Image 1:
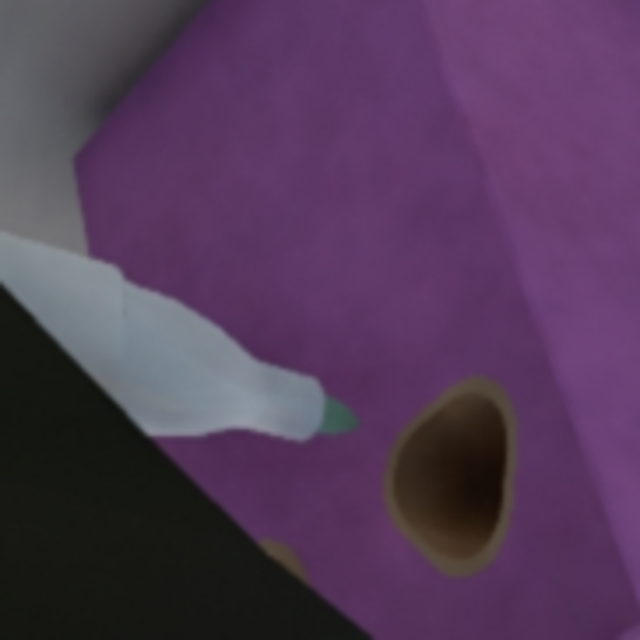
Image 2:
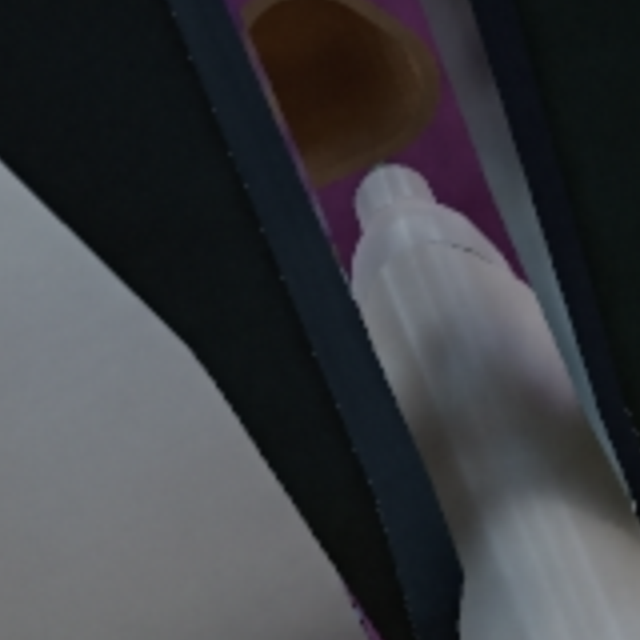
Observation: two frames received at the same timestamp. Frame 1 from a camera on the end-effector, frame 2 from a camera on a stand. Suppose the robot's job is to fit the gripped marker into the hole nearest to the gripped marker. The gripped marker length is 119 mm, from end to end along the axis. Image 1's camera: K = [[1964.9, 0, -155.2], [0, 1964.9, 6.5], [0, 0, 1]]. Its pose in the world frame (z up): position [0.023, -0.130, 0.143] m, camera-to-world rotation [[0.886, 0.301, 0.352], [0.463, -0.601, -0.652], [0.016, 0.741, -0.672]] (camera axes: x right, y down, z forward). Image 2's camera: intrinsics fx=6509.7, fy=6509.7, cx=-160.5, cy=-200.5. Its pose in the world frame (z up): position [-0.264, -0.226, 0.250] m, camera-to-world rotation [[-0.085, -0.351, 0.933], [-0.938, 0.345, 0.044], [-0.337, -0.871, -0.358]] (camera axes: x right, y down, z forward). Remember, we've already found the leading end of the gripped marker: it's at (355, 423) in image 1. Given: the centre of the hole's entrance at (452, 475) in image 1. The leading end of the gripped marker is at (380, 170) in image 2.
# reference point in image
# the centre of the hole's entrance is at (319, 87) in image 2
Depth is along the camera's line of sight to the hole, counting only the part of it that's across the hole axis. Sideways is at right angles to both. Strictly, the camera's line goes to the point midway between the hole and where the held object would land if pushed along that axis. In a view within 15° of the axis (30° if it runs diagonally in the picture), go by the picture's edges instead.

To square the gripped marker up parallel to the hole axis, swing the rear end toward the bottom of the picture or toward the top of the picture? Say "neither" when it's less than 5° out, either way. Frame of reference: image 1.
neither
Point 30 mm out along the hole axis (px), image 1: (135, 387)
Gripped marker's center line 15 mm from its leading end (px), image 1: (199, 380)
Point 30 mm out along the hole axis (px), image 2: (394, 276)

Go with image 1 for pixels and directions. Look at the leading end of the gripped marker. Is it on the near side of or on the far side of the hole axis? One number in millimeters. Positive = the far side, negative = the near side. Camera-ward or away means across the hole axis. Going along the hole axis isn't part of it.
+3.7

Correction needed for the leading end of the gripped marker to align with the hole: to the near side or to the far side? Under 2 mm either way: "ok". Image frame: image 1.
Near side
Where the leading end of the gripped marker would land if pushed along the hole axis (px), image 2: (362, 125)
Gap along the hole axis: 7.4 mm
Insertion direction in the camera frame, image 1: [0.89, 0.30, 0.35]
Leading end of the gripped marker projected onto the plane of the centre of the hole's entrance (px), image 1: (427, 444)
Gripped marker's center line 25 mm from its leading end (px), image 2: (446, 330)

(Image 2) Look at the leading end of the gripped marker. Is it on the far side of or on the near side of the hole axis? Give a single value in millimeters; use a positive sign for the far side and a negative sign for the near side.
+3.8

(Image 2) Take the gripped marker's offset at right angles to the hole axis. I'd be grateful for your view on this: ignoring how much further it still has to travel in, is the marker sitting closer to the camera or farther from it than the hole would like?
farther
